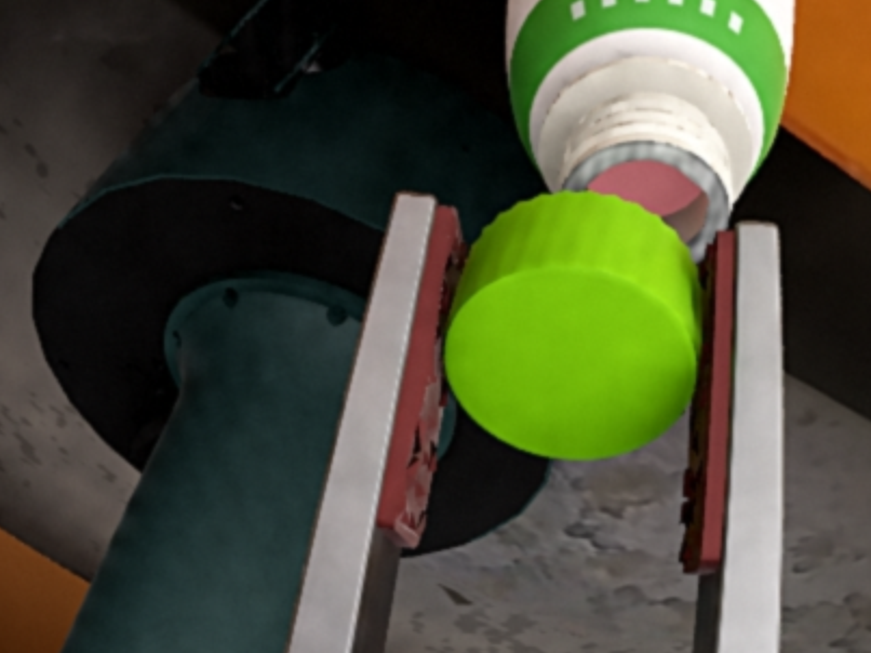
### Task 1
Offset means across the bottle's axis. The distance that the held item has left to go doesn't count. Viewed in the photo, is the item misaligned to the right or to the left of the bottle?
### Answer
Left
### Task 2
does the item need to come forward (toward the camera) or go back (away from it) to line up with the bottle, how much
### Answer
forward, 1 mm
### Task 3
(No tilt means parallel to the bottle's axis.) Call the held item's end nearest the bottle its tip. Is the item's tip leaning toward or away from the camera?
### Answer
It's leaning away from the camera.
